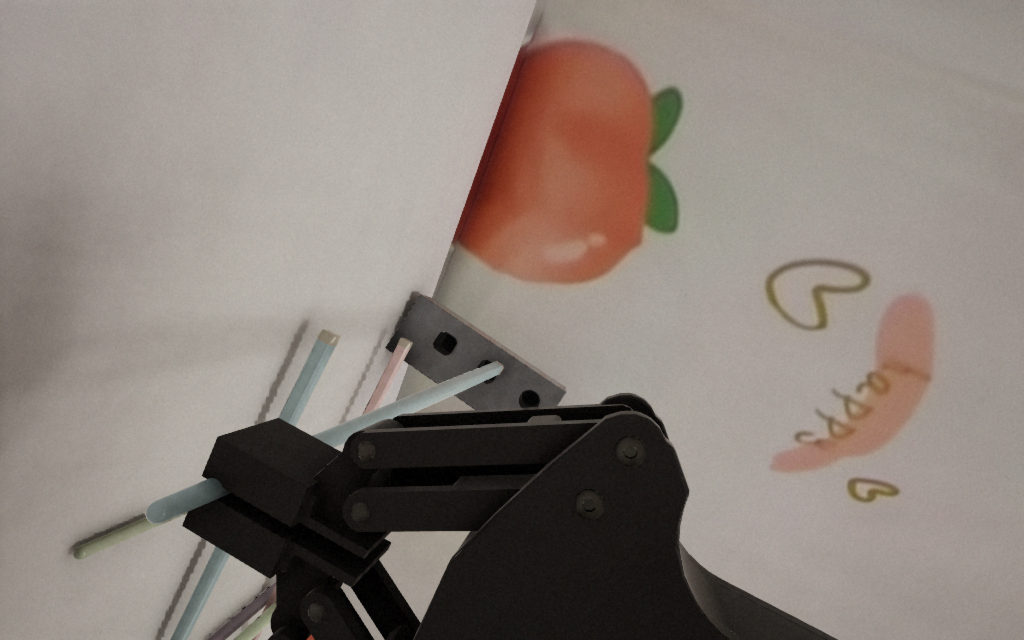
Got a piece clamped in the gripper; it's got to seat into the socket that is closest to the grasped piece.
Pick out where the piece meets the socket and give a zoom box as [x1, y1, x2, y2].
[460, 320, 560, 420]
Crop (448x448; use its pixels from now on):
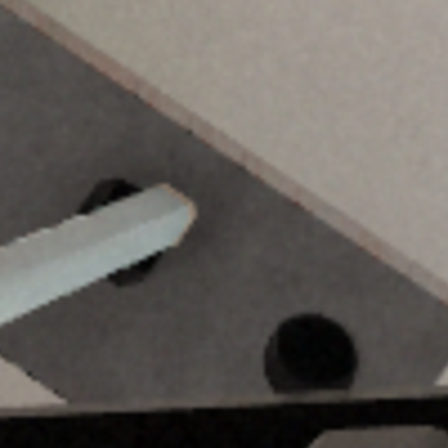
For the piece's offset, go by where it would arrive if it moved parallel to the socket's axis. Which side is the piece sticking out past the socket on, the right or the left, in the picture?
right
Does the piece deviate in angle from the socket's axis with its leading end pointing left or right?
Right
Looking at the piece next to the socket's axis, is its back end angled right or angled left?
Left
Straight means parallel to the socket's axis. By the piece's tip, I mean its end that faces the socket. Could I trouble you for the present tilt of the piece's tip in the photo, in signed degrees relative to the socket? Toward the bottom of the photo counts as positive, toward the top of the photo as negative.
-2°
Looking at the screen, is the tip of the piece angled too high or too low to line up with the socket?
Too high
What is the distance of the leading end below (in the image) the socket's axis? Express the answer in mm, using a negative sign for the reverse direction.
-2.9
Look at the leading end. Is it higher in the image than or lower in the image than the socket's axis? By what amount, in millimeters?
2.9 mm higher
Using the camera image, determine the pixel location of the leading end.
[167, 213]
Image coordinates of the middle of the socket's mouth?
[119, 232]
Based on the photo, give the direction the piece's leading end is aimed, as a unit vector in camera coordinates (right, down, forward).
[0.19, -0.01, 0.98]
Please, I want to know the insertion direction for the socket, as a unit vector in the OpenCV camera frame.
[0.08, 0.03, 1.00]
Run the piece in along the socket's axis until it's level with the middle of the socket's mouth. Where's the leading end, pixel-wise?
[172, 211]
